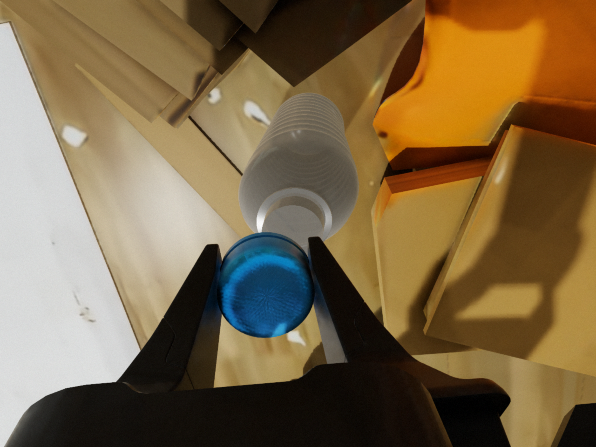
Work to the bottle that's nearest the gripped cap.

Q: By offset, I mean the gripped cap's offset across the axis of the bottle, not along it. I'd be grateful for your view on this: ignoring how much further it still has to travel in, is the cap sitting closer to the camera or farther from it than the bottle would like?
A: closer
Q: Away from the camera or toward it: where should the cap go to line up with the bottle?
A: Away from it
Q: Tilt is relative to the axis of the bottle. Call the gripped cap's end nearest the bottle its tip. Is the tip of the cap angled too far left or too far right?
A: Too far left
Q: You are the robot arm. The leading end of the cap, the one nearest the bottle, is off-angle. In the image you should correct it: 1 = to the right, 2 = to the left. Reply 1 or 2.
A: 1
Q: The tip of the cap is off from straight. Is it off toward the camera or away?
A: away
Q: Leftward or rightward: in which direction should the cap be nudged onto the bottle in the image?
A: Rightward
